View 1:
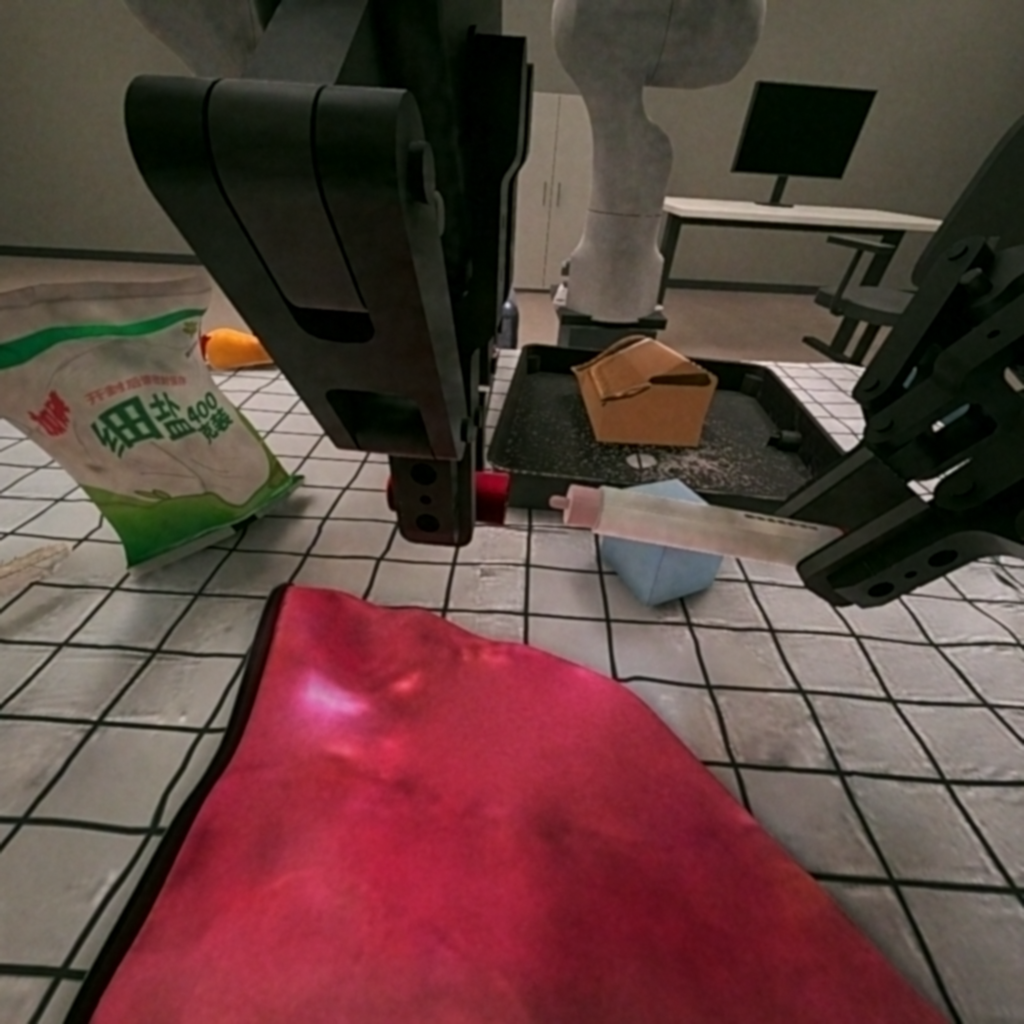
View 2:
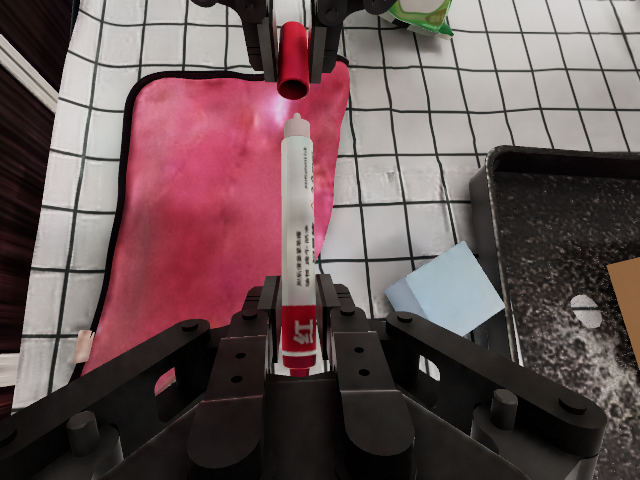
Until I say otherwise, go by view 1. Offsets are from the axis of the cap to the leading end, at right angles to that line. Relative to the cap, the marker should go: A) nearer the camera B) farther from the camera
A

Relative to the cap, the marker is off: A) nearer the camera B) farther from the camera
B

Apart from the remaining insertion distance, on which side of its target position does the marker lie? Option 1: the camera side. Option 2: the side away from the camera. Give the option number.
2

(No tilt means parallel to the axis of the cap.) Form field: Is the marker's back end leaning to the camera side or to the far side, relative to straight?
The back end leans 4° to the far side.

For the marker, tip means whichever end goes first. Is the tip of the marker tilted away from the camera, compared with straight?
No

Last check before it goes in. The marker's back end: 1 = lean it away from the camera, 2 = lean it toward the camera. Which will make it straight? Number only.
2

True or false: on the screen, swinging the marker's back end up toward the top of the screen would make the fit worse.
False

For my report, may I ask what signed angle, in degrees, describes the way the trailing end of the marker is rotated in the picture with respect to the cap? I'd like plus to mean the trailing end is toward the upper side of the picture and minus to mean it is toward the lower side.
-5°

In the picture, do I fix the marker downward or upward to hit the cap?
Fix it downward in the picture.

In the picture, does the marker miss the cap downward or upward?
It misses upward in the picture.
